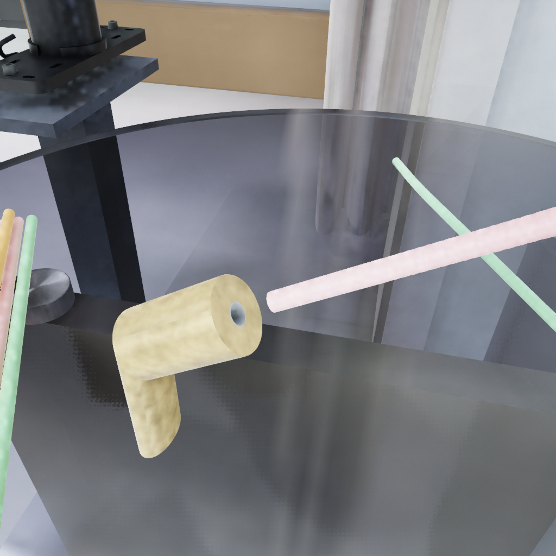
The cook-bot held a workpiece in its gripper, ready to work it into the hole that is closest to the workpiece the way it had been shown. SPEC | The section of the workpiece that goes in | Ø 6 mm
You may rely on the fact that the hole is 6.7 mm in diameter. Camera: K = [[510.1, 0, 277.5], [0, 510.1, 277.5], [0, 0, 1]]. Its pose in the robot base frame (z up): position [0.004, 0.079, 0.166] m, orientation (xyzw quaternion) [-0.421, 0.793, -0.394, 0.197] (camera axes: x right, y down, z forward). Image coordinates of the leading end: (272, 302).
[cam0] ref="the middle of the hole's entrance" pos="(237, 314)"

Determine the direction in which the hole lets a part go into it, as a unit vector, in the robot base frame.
[0.65, 0.54, -0.53]

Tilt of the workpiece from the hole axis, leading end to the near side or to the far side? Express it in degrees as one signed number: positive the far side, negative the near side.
-3

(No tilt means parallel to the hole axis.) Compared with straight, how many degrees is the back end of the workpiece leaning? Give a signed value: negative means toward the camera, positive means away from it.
+3°

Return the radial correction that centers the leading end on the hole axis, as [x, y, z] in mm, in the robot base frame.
[-0.3, -0.3, -0.6]

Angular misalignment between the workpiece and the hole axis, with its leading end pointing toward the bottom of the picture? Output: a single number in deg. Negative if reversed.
-1

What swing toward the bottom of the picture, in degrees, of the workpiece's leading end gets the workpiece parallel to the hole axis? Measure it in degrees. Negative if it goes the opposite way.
+1

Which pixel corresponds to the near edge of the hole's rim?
(231, 316)

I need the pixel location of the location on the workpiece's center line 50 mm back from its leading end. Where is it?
(457, 249)

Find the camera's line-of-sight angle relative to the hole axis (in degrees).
55°

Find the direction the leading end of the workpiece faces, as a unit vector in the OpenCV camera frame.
[-0.85, 0.26, 0.45]

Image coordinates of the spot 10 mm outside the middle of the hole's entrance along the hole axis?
(266, 305)

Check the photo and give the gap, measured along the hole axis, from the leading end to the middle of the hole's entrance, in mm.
12.4 mm

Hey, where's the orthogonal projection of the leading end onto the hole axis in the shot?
(273, 303)

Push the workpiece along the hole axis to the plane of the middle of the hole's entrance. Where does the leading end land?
(236, 312)
